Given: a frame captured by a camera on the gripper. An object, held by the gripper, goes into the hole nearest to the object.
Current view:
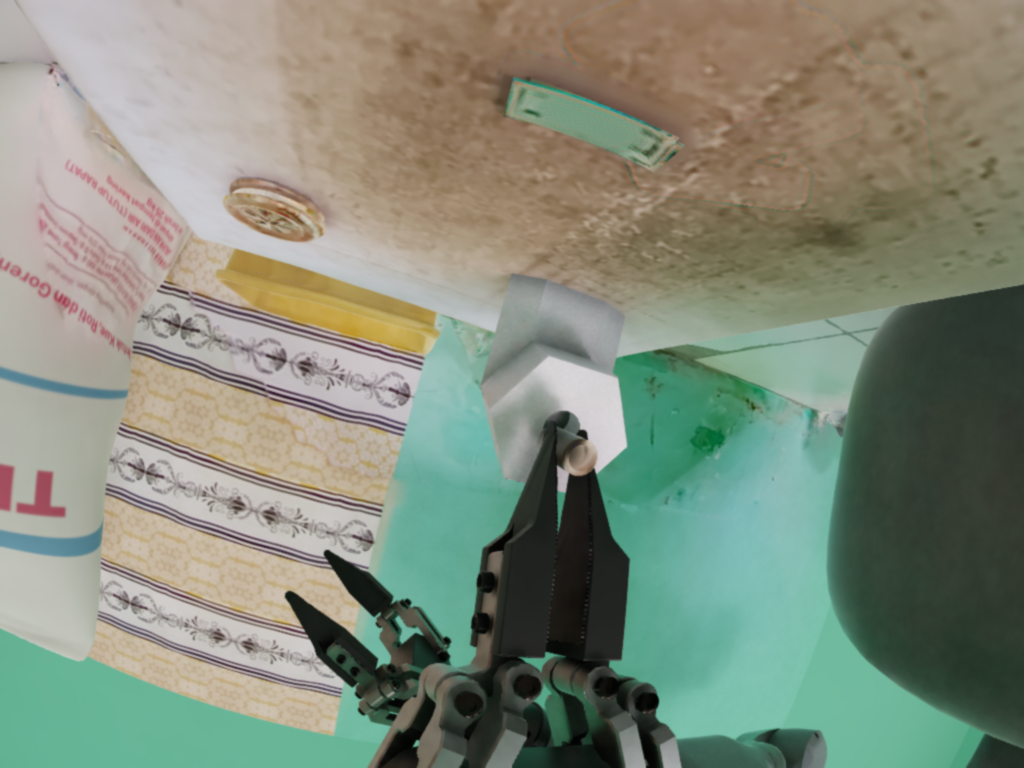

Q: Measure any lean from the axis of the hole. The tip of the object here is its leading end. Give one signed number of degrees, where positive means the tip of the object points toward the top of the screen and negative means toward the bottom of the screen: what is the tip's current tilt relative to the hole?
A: -8.2
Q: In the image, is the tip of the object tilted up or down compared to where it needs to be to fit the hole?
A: down
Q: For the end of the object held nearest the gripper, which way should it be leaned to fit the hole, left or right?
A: left
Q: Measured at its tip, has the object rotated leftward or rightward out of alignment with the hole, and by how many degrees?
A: Leftward, 8.4°
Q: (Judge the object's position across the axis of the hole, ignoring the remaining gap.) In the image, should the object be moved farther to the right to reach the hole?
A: Yes
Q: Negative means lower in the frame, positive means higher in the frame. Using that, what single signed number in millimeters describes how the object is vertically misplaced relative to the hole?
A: -1.6 mm
